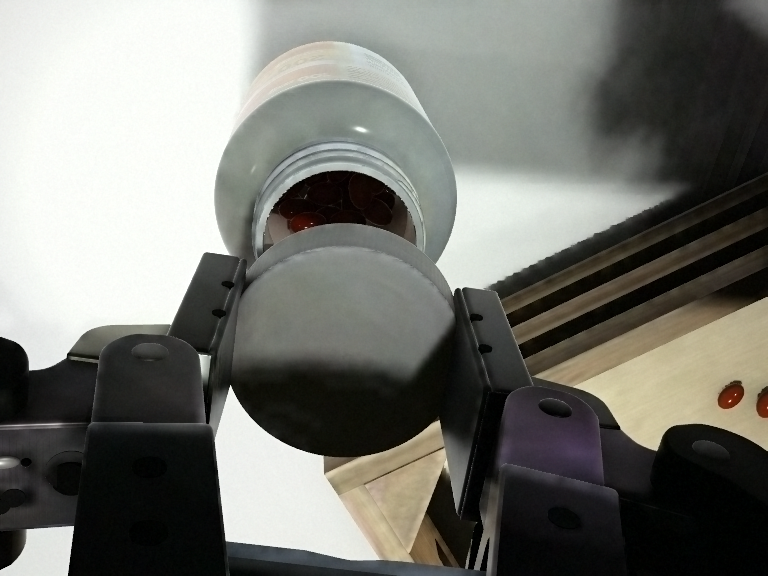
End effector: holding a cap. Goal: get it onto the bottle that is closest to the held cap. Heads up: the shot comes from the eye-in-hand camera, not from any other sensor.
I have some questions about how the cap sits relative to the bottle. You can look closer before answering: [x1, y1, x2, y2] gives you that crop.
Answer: [170, 110, 590, 530]
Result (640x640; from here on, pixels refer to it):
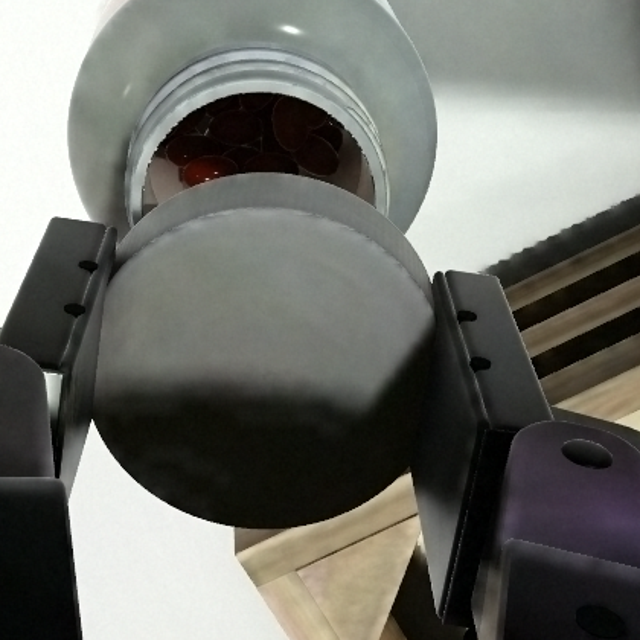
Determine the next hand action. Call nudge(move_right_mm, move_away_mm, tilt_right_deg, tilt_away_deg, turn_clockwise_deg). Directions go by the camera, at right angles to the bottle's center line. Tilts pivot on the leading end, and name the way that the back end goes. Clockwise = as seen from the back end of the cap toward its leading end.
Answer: nudge(0.3, -5.4, 3, 1, 0)
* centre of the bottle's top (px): (259, 205)
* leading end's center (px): (266, 335)
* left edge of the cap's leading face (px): (94, 344)
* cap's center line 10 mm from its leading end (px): (264, 375)
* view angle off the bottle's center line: 21°
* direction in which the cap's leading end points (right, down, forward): [-0.02, -0.40, 0.92]
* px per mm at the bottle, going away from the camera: 7.0
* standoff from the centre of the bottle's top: 28 mm
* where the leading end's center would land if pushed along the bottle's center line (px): (259, 242)
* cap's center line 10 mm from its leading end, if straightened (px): (270, 375)
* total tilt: 3°
